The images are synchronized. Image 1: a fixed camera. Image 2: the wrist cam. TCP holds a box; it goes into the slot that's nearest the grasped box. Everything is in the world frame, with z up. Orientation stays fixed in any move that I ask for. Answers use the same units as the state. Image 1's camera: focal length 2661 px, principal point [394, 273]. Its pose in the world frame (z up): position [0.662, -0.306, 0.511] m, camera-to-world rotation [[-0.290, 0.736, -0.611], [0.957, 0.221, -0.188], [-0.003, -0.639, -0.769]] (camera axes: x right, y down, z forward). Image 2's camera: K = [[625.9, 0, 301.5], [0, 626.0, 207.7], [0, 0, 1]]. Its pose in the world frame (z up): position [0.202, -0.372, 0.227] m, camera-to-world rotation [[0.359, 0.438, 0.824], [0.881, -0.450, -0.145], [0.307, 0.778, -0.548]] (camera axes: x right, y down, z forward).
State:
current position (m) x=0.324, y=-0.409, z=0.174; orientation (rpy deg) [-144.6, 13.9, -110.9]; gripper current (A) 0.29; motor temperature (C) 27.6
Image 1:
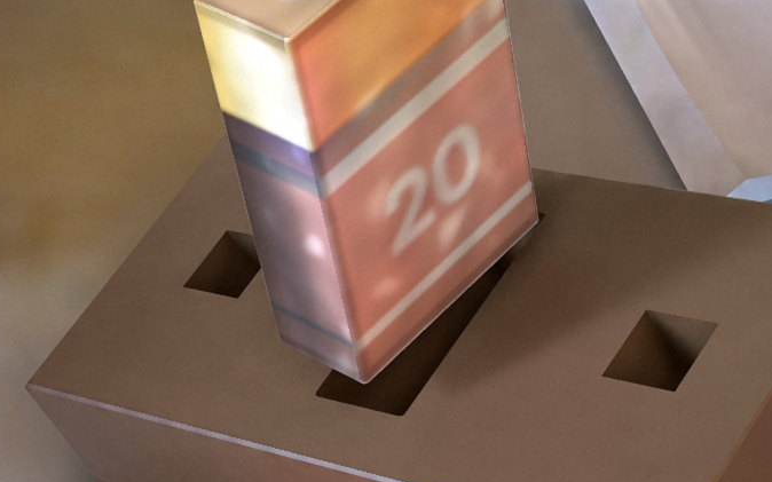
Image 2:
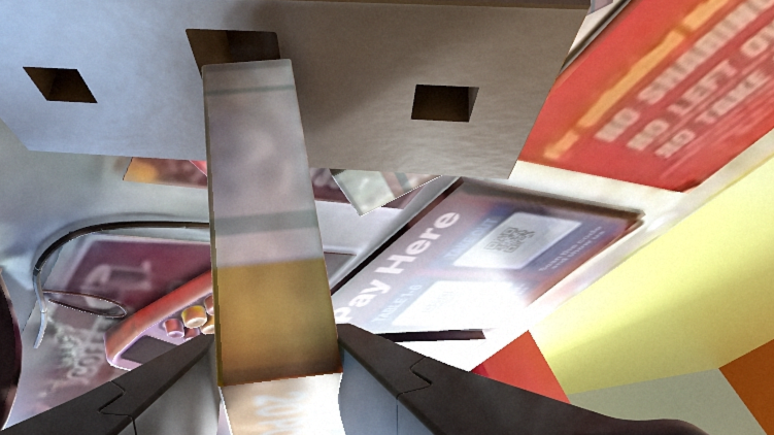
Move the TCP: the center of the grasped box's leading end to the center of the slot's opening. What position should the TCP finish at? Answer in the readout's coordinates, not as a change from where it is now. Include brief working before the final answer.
Now at x=0.324, y=-0.409, z=0.174
Move by x=-0.004, y=0.003, z=-0.011
x: 0.324 - 0.004 = 0.320
y: -0.409 + 0.003 = -0.406
z: 0.174 - 0.011 = 0.163
So: x=0.320, y=-0.406, z=0.163
